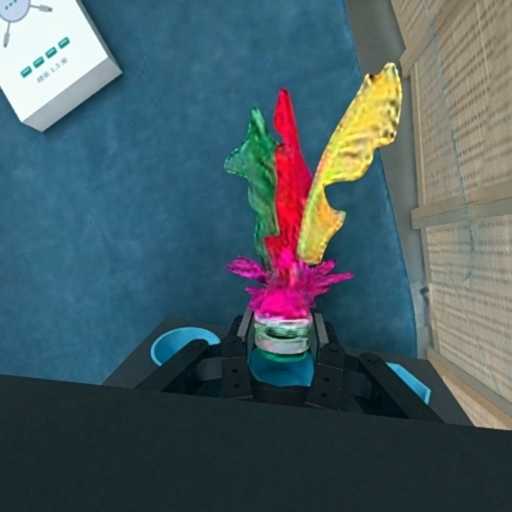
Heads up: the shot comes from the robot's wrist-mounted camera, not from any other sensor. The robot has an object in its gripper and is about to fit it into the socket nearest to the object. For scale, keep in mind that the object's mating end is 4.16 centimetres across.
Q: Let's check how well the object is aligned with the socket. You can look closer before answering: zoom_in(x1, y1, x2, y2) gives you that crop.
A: zoom_in(140, 150, 440, 450)
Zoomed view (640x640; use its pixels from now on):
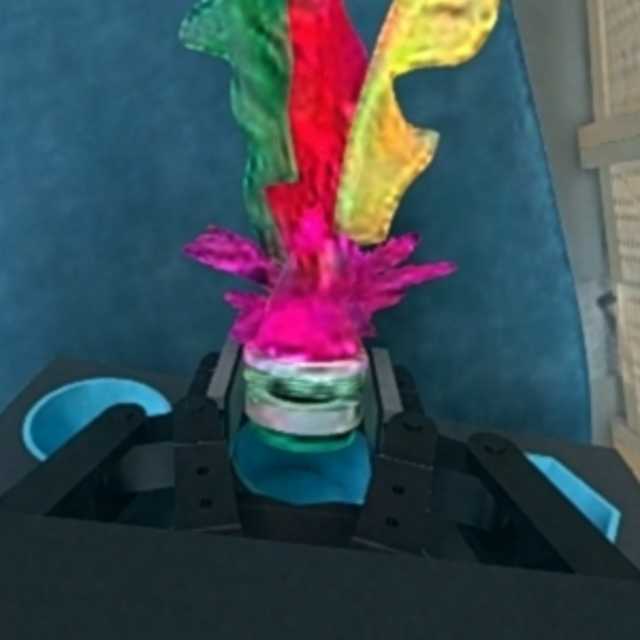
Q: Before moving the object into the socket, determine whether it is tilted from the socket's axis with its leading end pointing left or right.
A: right
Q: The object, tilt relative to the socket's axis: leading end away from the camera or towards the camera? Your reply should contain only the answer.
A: towards
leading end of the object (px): [301, 430]
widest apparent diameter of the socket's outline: 141 px
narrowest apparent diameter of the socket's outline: 94 px
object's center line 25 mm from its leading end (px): [305, 356]
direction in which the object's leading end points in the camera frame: [-0.04, 1.00, 0.03]
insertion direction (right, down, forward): [-0.08, 0.95, 0.30]
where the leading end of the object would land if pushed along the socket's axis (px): [298, 455]
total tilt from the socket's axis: 16°
